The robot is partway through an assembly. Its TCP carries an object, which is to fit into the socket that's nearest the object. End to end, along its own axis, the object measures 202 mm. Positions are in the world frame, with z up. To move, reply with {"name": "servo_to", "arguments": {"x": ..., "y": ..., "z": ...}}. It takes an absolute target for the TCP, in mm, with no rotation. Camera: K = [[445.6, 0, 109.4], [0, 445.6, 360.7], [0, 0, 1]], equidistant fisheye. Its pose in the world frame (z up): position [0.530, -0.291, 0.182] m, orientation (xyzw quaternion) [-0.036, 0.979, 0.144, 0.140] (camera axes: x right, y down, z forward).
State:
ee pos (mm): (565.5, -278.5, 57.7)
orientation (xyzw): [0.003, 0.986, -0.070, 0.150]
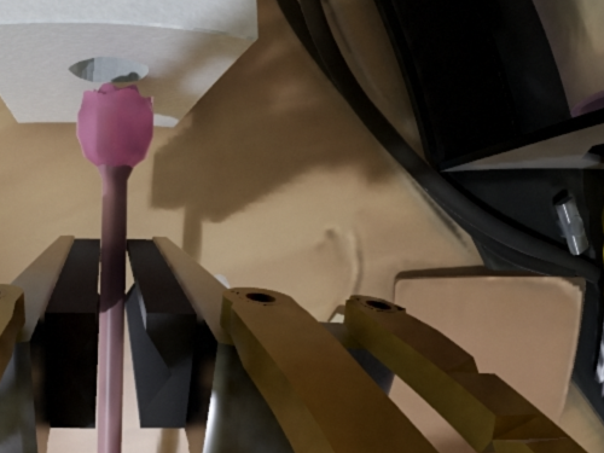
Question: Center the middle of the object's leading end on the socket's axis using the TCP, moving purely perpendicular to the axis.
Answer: {"name": "servo_to", "arguments": {"x": 567.1, "y": -278.5, "z": 59.8}}
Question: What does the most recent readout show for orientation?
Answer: [0.003, 0.986, -0.070, 0.150]
